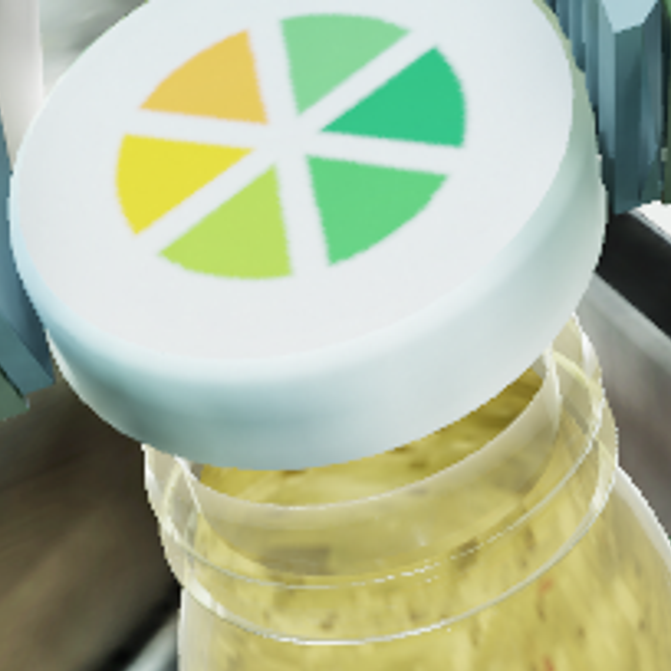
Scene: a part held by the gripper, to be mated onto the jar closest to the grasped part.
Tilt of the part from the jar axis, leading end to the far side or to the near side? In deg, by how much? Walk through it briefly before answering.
If it were straight, the part would be seen about 61° from end-on
It's seen about 44° from end-on
Its upper end leans 61 - 44 = 17° to the near side, so its leading end points to the far side
=> 17 degrees to the far side
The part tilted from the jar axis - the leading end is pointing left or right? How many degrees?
0 degrees
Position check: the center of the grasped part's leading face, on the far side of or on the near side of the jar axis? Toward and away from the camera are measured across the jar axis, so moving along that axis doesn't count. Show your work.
Leading end at (312, 238), jar at (350, 370)
Gap along the axis ≈ 15.7 mm
Pushed straight on, it lands at (351, 375)
Its miss has a component of 5.0 px to the near side
Scale that way ≈ 5.74 px/mm
Offset = 5.0 / 5.74 = 0.9 mm
=> Near side
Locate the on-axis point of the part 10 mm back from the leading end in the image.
(290, 159)
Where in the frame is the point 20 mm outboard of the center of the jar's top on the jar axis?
(299, 193)
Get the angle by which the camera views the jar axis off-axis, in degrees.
56
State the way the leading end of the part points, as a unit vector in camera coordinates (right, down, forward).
[0.26, 0.48, 0.84]
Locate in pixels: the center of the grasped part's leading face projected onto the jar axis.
(311, 234)
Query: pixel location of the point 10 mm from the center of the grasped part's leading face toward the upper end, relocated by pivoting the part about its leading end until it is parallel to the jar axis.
(284, 141)
